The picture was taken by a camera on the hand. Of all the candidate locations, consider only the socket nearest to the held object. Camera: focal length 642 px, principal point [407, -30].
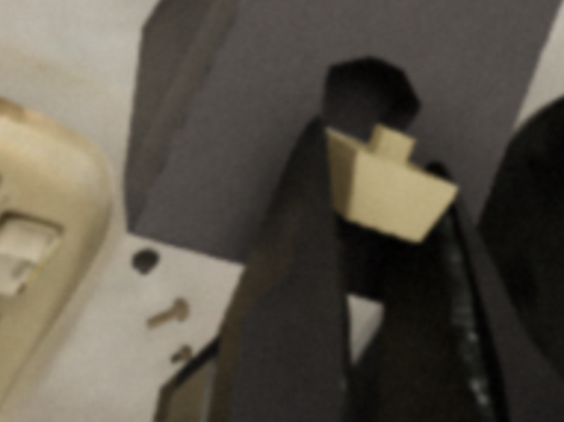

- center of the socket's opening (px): [370, 102]
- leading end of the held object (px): [358, 158]
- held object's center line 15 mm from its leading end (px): [398, 185]
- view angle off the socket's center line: 25°
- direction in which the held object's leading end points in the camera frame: [-0.44, 0.01, 0.90]
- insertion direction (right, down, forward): [-0.43, -0.01, 0.90]
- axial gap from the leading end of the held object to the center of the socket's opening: 2.8 mm
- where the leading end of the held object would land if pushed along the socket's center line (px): [351, 153]
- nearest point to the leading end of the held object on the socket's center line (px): [377, 105]

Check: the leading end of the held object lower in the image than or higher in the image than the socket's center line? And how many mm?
lower, 8.2 mm

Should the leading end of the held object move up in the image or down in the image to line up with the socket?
up

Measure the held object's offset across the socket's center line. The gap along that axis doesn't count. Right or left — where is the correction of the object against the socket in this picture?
Right

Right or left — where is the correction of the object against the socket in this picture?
Right

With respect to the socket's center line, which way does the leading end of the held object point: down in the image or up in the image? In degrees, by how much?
down, 1°

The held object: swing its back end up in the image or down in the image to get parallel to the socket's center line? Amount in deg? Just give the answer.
down, 1°
